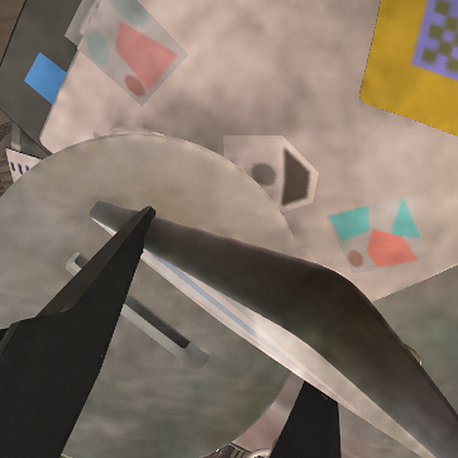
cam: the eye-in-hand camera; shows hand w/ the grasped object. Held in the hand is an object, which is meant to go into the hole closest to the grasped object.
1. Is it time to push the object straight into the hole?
Not yet. Tilt the object's rear end 12.7° to the left and 8.2° toward the top of the picture, pivoting on its leading end. Move the object 8.1 mm to the left and 19.2 mm toward the bottom of the picture. Then slide it straight in.
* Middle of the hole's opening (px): (138, 314)
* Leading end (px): (163, 264)
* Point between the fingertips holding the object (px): (249, 295)
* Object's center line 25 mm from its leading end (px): (192, 282)
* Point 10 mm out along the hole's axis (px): (140, 319)
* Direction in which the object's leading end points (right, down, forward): [-0.34, -0.11, 0.93]
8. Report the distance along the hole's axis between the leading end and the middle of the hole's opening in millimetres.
Unclear when looking along the axis: roughly 1 to 17 mm. A side view would help.
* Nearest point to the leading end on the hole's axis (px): (140, 320)
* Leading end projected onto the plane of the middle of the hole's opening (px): (160, 262)
